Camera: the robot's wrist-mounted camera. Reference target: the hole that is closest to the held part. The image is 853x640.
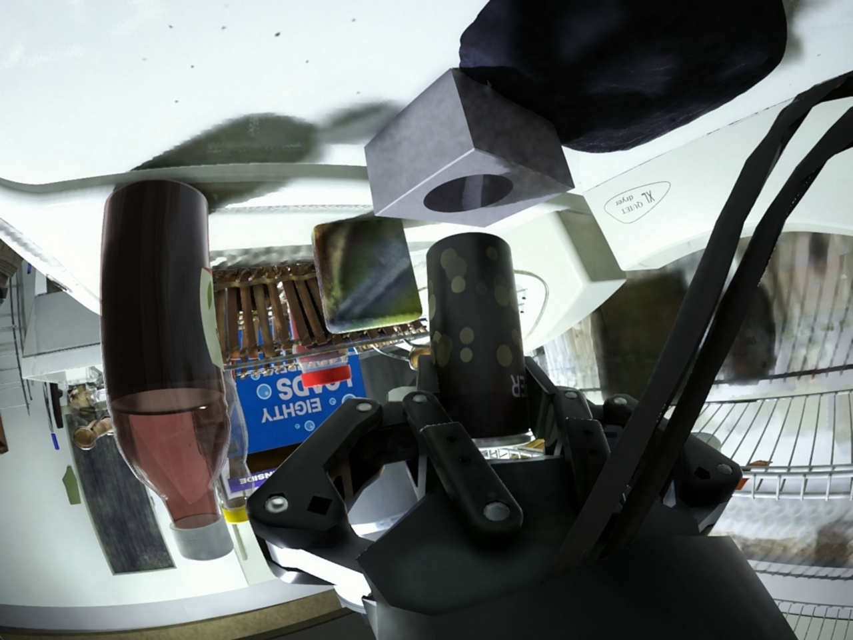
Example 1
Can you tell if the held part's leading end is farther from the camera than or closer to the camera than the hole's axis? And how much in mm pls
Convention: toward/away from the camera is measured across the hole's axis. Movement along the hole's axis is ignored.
0.0 mm

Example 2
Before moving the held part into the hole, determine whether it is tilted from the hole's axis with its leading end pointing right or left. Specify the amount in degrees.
Right, 5°

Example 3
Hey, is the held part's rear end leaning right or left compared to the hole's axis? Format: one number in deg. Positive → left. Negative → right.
+5

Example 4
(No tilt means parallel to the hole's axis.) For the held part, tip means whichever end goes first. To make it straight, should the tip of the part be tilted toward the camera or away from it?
The tip should be tilted 13° toward the camera.

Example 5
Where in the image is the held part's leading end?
[467, 250]

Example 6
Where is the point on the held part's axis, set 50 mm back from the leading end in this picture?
[479, 353]

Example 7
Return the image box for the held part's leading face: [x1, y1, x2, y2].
[426, 229, 508, 267]

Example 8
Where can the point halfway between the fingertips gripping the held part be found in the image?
[473, 371]

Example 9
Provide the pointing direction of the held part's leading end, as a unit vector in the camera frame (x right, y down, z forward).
[-0.06, -0.96, 0.28]

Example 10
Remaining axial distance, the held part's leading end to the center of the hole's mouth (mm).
27.7 mm

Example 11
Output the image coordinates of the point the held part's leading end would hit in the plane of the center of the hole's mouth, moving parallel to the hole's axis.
[456, 197]

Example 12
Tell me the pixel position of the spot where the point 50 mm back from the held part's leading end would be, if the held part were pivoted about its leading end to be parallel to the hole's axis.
[488, 353]
